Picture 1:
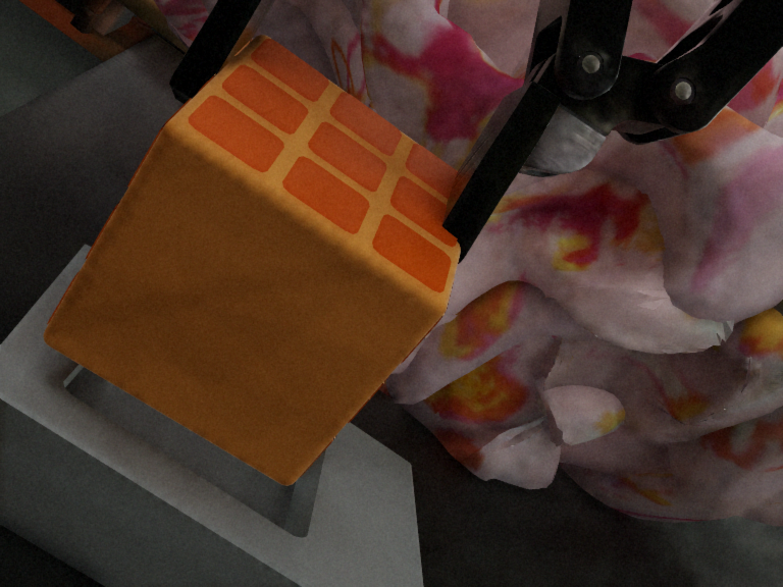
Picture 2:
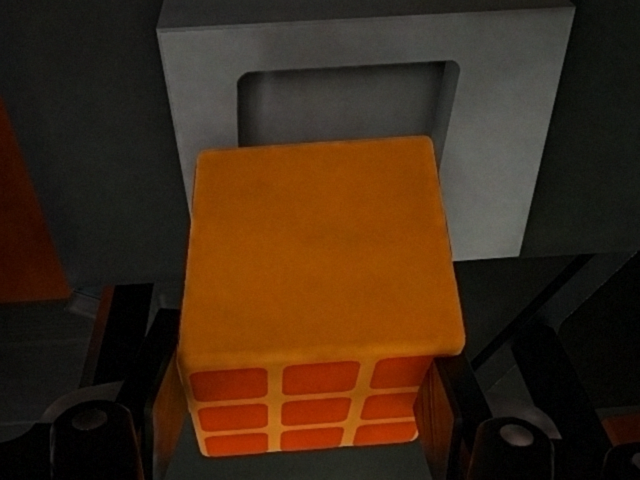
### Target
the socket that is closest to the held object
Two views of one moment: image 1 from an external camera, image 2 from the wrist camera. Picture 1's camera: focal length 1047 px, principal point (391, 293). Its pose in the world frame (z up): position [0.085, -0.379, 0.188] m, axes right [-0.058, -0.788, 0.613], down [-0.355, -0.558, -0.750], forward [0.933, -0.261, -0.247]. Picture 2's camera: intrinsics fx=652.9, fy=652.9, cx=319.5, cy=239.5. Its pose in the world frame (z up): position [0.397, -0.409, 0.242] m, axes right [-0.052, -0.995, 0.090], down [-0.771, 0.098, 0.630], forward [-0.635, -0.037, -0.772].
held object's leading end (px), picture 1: (210, 347)
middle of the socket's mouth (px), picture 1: (214, 410)
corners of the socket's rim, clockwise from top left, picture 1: (124, 290), (327, 427), (320, 553), (62, 388)
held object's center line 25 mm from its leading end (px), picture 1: (271, 269)
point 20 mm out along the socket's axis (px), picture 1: (266, 344)
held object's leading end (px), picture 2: (309, 209)
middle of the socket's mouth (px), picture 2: (341, 160)
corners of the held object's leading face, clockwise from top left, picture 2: (182, 147), (428, 131), (408, 258), (216, 271)
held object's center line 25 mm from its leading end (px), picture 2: (315, 288)
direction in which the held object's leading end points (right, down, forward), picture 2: [-0.07, -0.81, 0.59]
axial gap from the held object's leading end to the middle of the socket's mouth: 14.6 mm
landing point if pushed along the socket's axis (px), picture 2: (305, 179)
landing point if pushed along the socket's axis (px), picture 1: (171, 396)

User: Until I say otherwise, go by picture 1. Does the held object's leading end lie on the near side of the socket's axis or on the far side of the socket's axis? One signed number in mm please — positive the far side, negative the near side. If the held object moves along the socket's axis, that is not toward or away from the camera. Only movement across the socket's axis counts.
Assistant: -7.2

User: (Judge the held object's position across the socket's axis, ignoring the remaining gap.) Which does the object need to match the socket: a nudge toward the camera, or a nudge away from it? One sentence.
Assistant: It needs a nudge away from the camera.

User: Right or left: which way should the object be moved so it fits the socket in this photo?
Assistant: right

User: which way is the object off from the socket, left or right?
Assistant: left

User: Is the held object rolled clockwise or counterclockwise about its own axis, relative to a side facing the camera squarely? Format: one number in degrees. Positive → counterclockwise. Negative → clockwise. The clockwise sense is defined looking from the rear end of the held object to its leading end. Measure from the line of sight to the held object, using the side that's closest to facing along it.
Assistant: +9

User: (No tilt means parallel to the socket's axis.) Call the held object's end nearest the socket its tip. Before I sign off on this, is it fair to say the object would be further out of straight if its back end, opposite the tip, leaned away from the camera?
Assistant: No

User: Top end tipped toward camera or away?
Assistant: toward

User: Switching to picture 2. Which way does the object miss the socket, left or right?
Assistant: left

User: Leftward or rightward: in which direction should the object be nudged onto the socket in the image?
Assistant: Rightward

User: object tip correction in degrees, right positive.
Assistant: -3

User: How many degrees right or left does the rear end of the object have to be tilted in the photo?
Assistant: 3° right.
